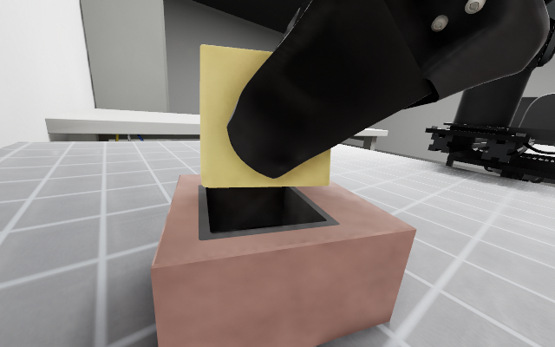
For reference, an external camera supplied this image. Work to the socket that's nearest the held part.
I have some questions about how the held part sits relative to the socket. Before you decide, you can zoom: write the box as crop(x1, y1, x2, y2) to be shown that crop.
crop(200, 110, 420, 330)
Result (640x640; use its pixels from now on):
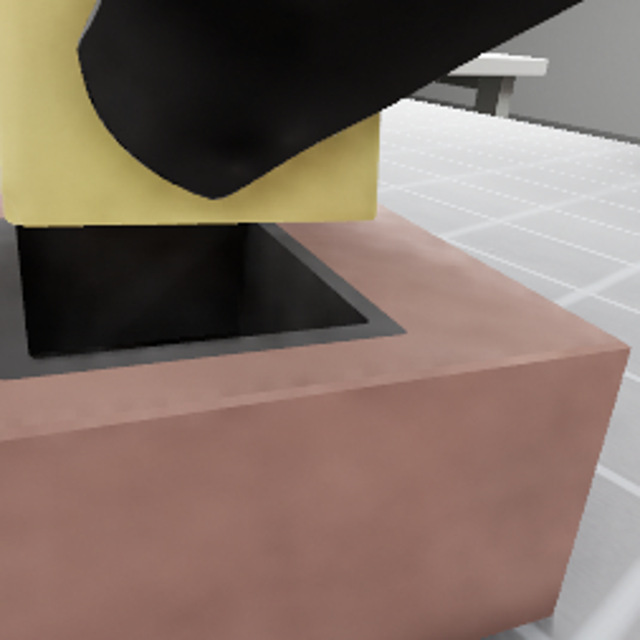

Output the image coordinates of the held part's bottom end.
(175, 202)

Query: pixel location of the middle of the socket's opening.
(170, 267)

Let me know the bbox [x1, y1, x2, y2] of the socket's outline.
[15, 215, 371, 360]

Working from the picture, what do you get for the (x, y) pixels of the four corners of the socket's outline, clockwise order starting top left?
(15, 223), (251, 215), (371, 323), (24, 360)

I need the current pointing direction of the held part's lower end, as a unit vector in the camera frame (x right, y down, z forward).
[-0.01, 1.00, 0.09]

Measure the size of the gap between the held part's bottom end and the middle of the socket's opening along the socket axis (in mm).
8.9 mm

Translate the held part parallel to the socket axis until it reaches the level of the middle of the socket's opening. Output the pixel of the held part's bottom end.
(171, 272)

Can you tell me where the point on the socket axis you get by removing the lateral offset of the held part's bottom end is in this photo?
(174, 198)

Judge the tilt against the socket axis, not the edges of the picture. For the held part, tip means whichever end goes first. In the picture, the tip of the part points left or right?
right

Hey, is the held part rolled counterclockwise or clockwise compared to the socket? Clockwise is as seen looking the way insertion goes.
clockwise

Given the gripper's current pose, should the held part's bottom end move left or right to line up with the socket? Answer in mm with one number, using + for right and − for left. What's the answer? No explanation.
-0.1

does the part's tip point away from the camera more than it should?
no

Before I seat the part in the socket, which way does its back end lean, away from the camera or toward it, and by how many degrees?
Away from the camera, by 11 degrees.
